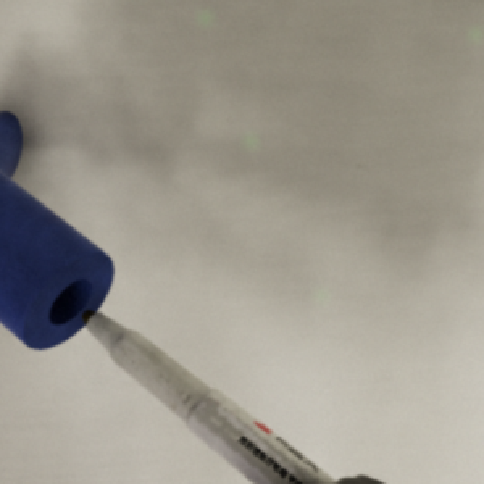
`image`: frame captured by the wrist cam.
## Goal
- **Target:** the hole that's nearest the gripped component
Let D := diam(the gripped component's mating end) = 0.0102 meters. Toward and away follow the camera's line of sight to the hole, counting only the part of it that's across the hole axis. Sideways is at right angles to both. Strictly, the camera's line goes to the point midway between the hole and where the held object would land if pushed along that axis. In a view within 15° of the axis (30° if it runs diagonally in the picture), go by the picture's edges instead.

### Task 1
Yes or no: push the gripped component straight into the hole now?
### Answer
No. Tilt the gripped component's back end 5.0° toward the camera, pivoting on its leading end. Shift the gripped component 5.6 mm toward the camera. Then slide it straight in.
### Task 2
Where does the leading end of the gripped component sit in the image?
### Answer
(84, 313)
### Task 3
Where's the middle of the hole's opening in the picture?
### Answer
(71, 302)
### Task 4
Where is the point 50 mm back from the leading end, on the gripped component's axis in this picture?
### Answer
(275, 467)
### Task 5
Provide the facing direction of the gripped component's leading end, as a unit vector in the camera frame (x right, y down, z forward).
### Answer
[-0.78, -0.58, 0.22]
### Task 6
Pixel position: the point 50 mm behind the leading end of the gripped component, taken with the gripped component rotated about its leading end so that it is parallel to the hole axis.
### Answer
(272, 469)
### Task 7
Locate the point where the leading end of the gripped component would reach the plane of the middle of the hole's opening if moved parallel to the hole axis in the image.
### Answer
(81, 310)
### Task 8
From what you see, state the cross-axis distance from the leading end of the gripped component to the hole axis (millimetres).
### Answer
5.6 mm
